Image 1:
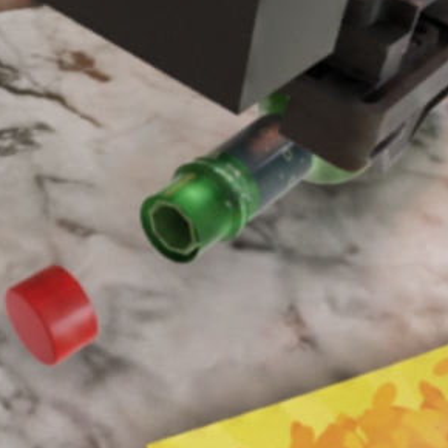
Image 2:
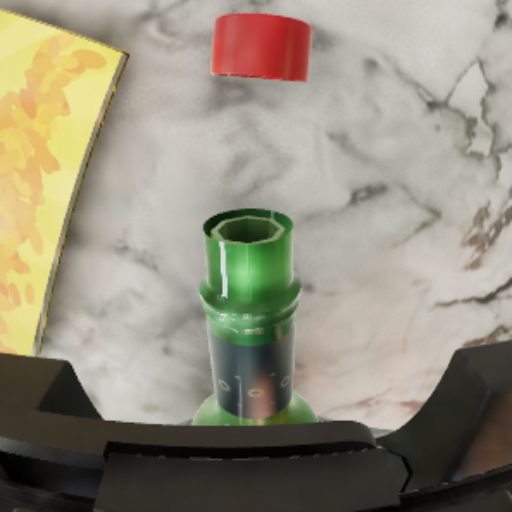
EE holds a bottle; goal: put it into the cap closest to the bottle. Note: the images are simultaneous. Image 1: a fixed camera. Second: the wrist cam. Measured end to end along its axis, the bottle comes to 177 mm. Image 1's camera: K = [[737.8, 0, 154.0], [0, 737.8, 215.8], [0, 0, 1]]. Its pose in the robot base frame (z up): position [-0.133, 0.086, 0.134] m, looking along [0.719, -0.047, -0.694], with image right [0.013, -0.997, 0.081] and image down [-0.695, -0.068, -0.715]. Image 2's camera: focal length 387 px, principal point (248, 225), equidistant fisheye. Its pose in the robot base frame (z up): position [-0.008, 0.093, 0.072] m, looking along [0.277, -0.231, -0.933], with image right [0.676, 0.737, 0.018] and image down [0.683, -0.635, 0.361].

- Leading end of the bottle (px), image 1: (168, 229)
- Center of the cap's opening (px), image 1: (70, 302)
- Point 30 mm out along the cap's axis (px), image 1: (153, 252)
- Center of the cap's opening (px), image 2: (259, 77)
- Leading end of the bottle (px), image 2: (247, 224)
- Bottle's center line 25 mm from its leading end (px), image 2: (250, 308)
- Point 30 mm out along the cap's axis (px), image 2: (249, 195)
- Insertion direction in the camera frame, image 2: [0.08, -0.93, -0.36]
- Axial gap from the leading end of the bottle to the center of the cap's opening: 36 mm
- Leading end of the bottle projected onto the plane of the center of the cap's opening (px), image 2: (260, 76)
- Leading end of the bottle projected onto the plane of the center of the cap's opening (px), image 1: (70, 288)

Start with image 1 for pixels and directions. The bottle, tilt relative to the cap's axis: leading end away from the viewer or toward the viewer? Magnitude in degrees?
5.3° toward

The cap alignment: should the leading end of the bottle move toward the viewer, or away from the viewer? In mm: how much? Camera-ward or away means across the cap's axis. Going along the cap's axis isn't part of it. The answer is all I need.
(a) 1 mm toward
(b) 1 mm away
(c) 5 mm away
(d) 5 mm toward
c

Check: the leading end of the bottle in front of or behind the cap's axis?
In front

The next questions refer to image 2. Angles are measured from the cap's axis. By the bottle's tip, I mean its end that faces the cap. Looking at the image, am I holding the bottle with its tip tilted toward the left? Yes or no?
Yes
